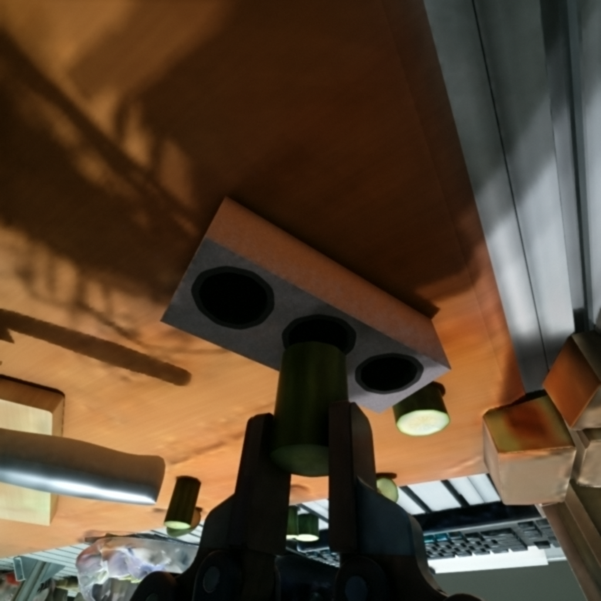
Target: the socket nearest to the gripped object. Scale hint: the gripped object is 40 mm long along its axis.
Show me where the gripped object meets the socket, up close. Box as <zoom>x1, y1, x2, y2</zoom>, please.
<zoom>210, 290, 420, 500</zoom>
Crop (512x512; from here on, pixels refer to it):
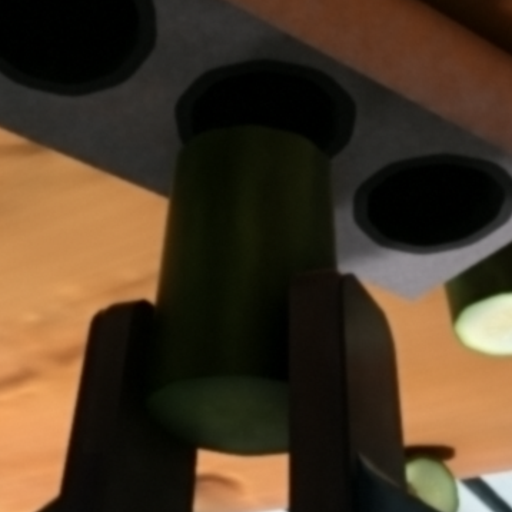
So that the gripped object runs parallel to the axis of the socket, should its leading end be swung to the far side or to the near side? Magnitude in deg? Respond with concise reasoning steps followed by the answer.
Leading end at (252, 175)
30 mm back along its center line: (245, 346)
If it were straight, that would be at (253, 343)
The difference has a component of 3.4 px to the far side
At about 3.48 px/mm, that's 3.4 / 3.48 = 1.0 mm
Its rear end leans asin(1.0 / 30) = 2° that way, so its leading end points to the near side
Final answer: Far side, 2 degrees
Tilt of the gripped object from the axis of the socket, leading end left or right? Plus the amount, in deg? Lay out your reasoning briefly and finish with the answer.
Leading end at (252, 175)
30 mm back along its center line: (245, 346)
If it were straight, that would be at (253, 343)
The difference has a component of 7.2 px left
At about 7.01 px/mm, that's 7.2 / 7.01 = 1.0 mm
Its rear end leans asin(1.0 / 30) = 2° that way, so its leading end points right
Final answer: Right, 2 degrees
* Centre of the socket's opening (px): (265, 124)
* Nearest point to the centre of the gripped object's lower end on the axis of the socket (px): (266, 184)
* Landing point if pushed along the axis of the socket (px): (252, 116)
